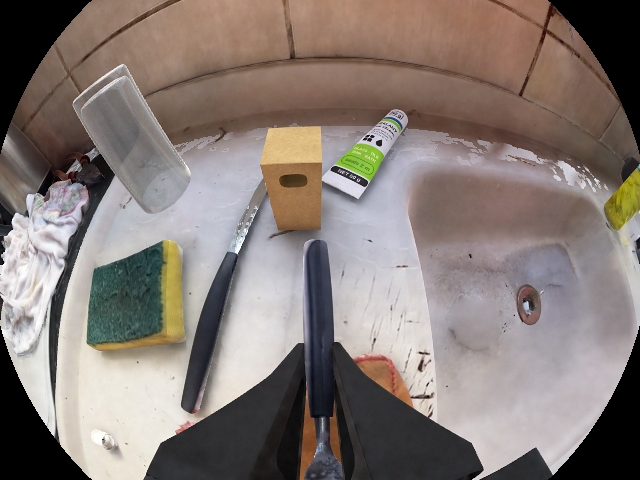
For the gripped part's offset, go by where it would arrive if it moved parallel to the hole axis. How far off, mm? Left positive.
-12.9 mm

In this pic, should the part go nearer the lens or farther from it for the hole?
Nearer

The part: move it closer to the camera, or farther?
Closer

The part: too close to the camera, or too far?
Too far
